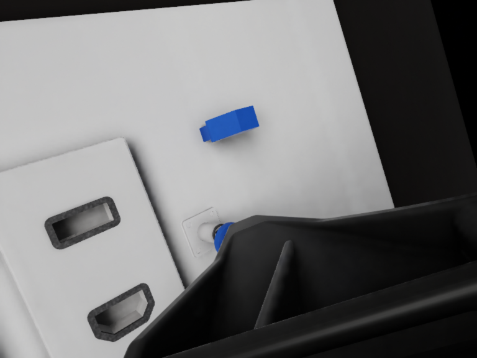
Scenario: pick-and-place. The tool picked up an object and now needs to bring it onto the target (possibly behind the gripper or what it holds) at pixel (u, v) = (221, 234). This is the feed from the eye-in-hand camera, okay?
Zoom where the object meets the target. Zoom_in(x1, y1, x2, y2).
zoom_in(170, 190, 270, 290)
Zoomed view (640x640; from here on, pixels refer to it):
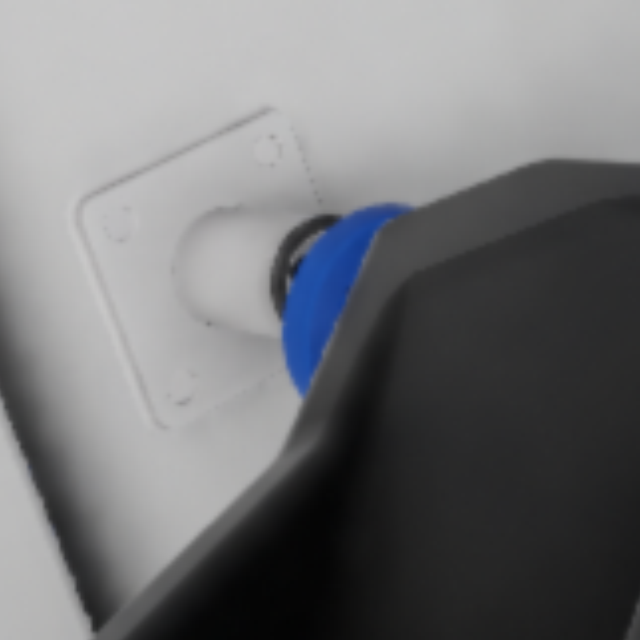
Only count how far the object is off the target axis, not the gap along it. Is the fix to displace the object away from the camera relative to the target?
No
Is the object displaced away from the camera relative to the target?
Yes
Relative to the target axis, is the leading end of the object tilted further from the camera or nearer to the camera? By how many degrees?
2.6° nearer
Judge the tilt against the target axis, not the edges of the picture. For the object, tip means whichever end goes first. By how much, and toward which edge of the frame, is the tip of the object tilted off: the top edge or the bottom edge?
6.2° toward the top edge
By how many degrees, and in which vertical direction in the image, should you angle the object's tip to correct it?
6.2° down
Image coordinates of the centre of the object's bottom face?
(379, 316)
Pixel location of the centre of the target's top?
(331, 280)
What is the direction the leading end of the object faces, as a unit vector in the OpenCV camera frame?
[-0.55, -0.04, 0.83]
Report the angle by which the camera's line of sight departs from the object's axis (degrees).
34.2
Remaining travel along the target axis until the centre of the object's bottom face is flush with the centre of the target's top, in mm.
4.2 mm
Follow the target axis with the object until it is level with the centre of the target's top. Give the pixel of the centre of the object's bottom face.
(346, 311)
